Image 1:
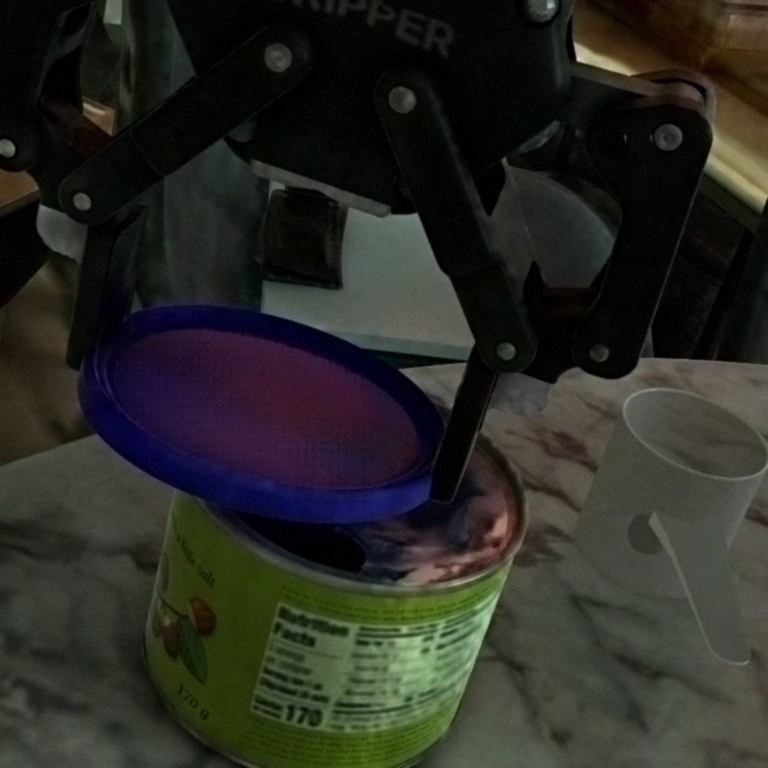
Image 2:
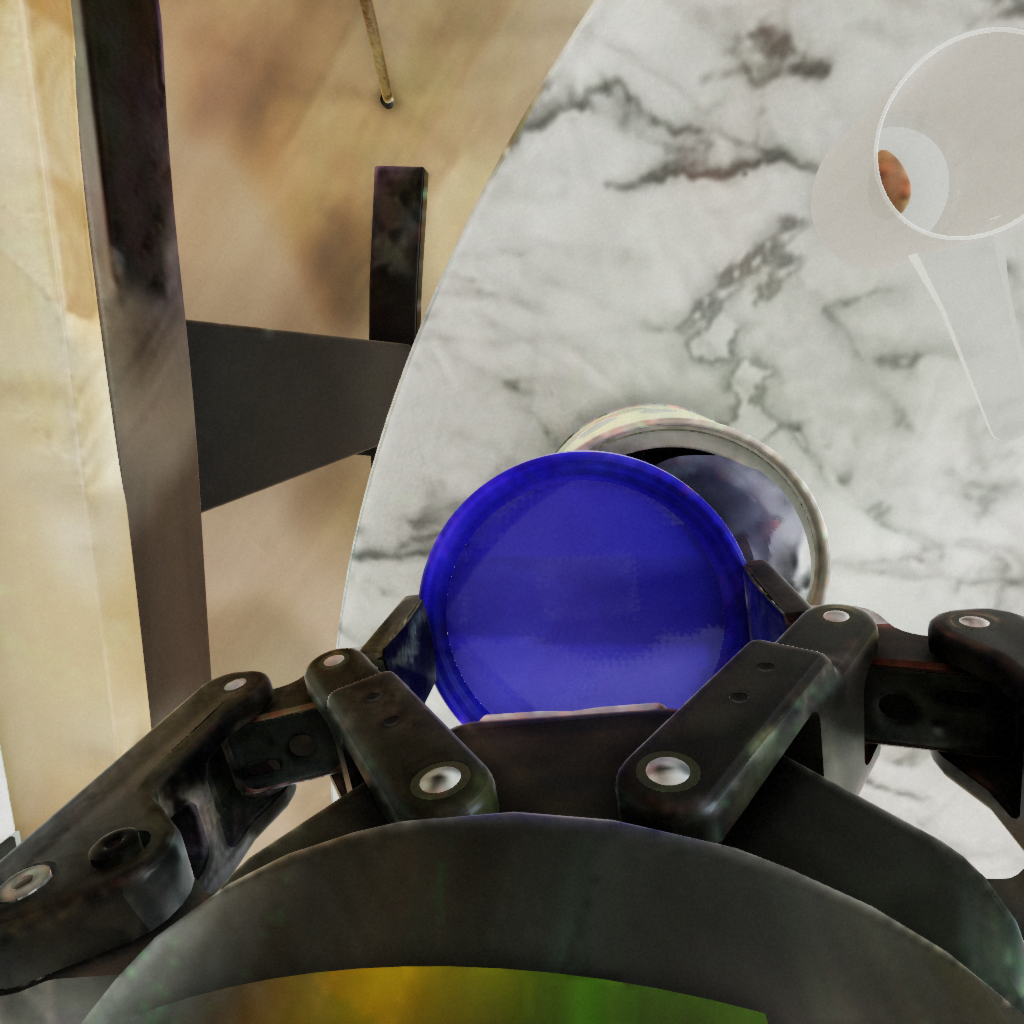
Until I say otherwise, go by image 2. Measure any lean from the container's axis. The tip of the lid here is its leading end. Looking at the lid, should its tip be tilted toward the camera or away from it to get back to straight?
toward

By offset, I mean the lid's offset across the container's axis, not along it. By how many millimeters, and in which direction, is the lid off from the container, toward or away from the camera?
5.9 mm away from the camera

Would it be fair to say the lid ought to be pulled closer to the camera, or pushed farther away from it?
pulled

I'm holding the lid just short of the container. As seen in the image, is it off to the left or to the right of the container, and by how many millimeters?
To the left, 23.7 mm

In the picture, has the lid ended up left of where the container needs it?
Yes

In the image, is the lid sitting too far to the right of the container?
No
